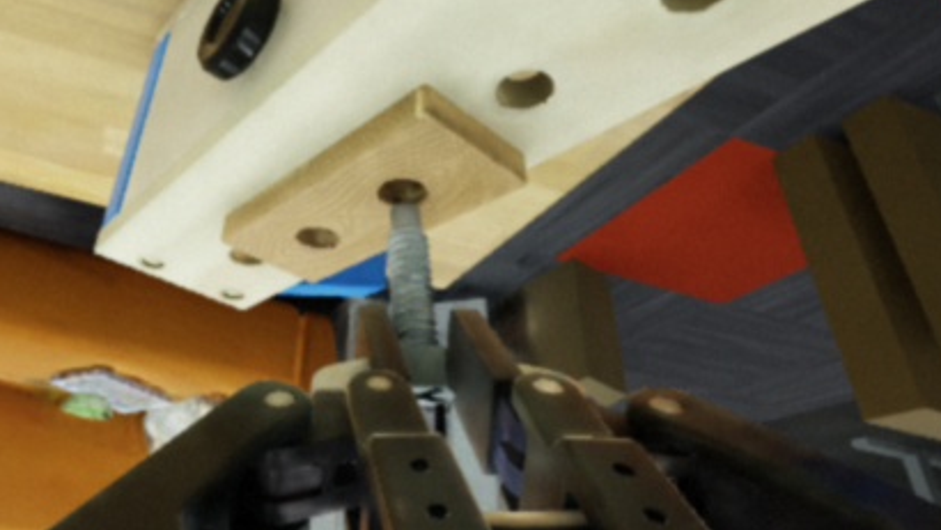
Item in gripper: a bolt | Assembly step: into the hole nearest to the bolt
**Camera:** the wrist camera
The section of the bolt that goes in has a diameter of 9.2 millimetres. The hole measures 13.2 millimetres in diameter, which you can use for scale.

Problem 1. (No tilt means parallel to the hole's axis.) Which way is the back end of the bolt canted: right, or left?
It's canted right.

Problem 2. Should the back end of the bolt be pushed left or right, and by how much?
Left, 5°

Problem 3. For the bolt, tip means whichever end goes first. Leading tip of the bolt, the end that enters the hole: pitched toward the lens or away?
Toward the lens

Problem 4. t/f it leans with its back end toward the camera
false

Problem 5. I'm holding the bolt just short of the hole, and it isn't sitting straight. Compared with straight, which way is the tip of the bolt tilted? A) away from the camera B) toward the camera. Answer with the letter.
B

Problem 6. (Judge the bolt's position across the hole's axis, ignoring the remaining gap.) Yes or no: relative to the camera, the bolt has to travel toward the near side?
Yes

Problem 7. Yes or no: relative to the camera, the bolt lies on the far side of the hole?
Yes
